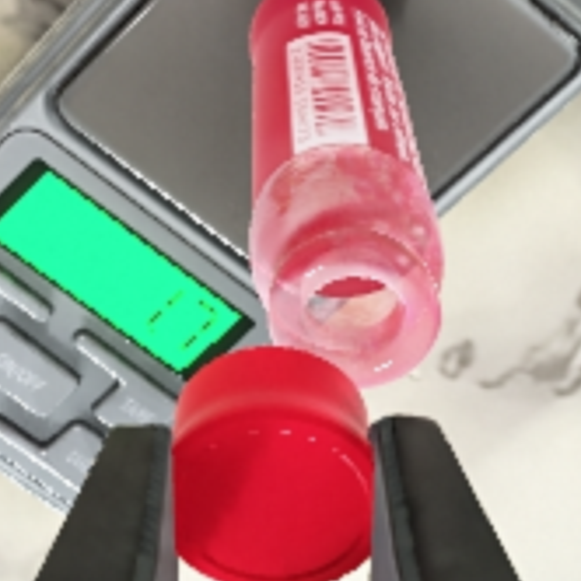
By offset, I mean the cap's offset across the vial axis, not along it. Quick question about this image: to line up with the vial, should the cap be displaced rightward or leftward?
It should be displaced rightward.

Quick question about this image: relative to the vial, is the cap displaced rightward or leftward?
It's displaced leftward.

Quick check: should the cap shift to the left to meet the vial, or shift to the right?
It should shift to the right.

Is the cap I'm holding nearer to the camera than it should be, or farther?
It's farther than it should be.

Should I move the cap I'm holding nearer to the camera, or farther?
I should move it nearer.
